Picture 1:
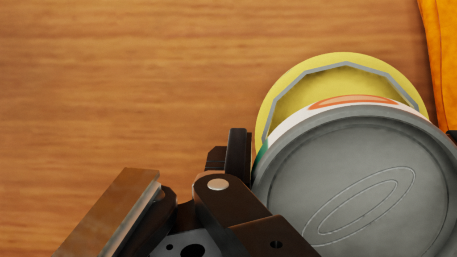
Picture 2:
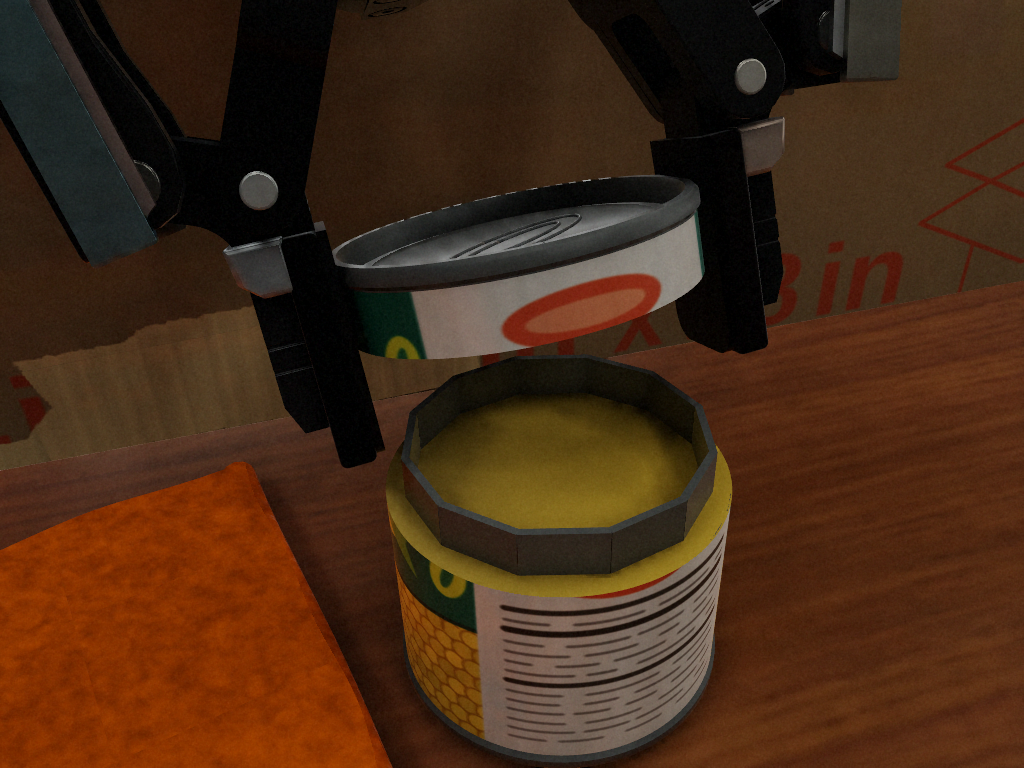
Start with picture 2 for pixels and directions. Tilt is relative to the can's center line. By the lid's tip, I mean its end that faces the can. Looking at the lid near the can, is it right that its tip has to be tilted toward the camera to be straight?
No

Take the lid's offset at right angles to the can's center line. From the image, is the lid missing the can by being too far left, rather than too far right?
Yes

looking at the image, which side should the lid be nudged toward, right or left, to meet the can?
right

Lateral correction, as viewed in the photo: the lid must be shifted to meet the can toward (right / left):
Right

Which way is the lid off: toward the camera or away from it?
Away from the camera, 11.4 mm.

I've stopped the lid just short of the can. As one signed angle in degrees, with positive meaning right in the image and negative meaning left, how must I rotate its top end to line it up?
9.9°

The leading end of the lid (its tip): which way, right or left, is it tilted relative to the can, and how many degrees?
Right, 9.9°
